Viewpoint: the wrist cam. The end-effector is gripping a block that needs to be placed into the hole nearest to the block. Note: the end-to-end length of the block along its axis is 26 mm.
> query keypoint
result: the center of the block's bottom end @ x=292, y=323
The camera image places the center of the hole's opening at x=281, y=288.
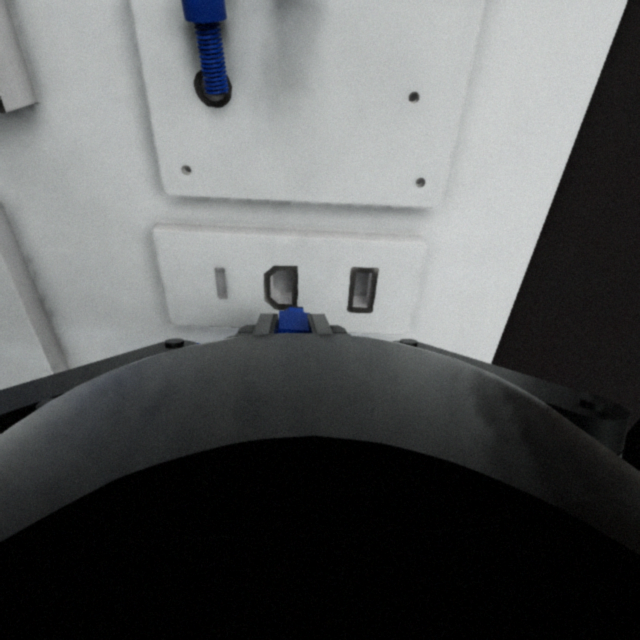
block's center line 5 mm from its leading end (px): x=292, y=329
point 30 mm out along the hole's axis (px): x=274, y=327
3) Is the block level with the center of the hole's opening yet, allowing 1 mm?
no
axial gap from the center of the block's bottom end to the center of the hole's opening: 21.0 mm
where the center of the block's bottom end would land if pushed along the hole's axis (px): x=295, y=296
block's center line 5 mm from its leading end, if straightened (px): x=291, y=331
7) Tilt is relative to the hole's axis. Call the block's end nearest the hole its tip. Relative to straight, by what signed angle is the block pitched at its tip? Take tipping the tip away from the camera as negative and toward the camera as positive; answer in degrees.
-11°
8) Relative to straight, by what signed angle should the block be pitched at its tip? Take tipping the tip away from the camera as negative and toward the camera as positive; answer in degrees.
+11°
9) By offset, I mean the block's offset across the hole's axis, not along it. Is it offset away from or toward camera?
Away
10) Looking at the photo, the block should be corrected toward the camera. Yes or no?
Yes
